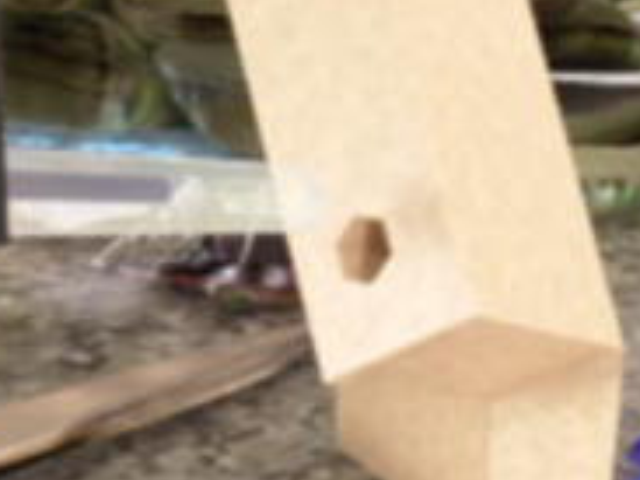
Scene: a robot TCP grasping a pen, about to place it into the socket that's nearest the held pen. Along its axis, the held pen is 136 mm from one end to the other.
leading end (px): [301, 198]
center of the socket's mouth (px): [363, 249]
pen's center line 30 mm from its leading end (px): [80, 193]
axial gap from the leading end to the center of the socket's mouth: 12.4 mm
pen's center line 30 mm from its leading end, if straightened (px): [84, 129]
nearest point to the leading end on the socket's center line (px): [296, 231]
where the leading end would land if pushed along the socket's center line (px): [367, 219]
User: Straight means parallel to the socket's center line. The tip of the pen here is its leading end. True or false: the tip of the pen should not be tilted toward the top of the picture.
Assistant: True
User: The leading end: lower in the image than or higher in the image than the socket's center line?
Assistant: higher
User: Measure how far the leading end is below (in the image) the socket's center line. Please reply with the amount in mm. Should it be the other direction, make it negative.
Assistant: -3.8
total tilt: 11 deg
